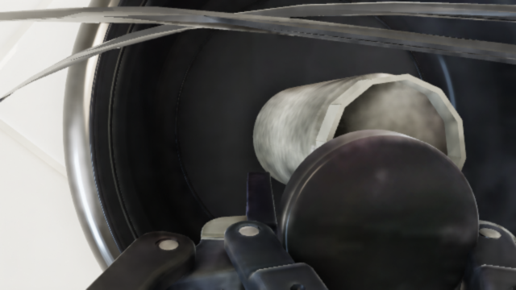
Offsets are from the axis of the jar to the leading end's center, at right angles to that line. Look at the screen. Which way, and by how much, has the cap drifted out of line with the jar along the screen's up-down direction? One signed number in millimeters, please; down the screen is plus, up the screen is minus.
+18.8 mm
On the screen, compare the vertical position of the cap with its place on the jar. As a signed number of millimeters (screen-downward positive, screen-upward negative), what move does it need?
-18.8 mm
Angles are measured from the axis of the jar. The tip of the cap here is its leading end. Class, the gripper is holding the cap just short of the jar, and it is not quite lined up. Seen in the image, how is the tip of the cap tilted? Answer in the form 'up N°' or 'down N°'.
up 7°
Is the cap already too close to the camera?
Yes
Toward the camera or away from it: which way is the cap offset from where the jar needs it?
Toward
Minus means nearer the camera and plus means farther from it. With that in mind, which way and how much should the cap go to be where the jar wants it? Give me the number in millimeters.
+5.0 mm
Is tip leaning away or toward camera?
away
